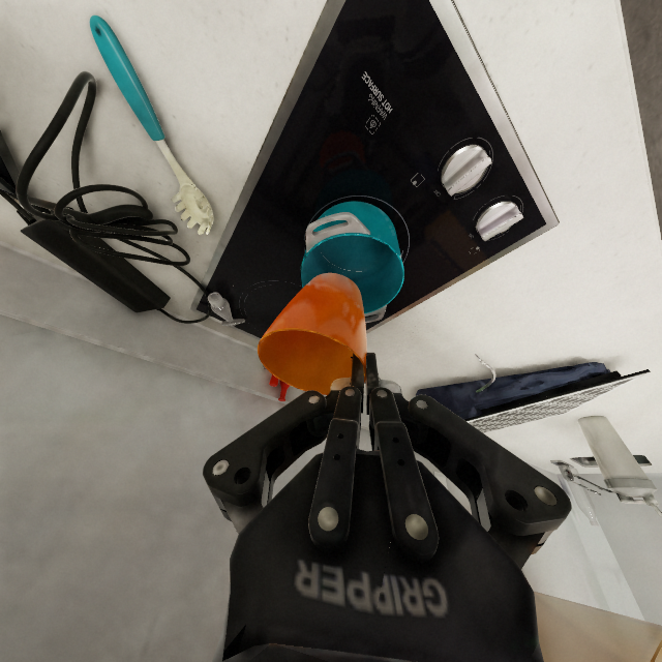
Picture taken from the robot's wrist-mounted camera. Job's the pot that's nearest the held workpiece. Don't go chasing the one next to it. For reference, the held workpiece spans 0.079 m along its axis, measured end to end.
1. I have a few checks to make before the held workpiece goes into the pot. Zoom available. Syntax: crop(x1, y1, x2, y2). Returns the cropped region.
crop(180, 100, 460, 380)
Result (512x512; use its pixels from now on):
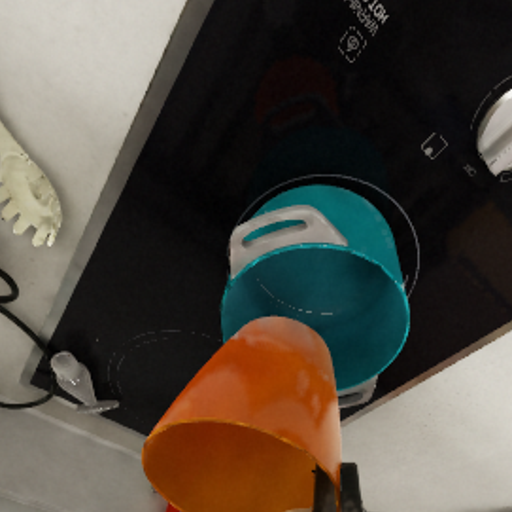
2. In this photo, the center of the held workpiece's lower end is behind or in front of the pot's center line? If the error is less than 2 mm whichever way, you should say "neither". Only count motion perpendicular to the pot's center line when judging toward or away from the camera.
in front
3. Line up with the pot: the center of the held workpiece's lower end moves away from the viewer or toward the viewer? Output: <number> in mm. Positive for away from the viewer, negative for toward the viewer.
20.6
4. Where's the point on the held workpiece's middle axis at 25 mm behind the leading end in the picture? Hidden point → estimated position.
(270, 392)
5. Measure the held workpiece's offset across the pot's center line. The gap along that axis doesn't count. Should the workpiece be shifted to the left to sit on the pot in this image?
No
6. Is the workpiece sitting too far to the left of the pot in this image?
Yes
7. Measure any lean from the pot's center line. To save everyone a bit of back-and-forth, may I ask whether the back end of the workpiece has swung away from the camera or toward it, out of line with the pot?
Toward
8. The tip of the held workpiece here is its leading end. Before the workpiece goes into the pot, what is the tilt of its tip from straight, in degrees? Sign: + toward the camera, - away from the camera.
-4.9°
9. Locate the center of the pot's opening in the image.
(312, 332)
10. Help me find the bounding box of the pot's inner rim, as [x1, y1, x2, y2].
[221, 248, 406, 392]
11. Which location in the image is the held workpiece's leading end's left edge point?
(233, 350)
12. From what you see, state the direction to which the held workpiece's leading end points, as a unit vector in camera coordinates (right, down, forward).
[0.22, -0.73, 0.65]
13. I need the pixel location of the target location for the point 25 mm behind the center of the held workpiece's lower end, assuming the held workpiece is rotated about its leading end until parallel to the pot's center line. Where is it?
(277, 396)
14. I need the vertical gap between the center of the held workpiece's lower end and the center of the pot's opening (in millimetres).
44.9 mm
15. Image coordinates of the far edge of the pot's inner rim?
(305, 392)
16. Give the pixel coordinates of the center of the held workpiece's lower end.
(281, 358)
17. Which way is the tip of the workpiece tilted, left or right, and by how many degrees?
Right, 8.1 degrees
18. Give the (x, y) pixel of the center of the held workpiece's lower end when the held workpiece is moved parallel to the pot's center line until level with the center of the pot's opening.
(287, 302)
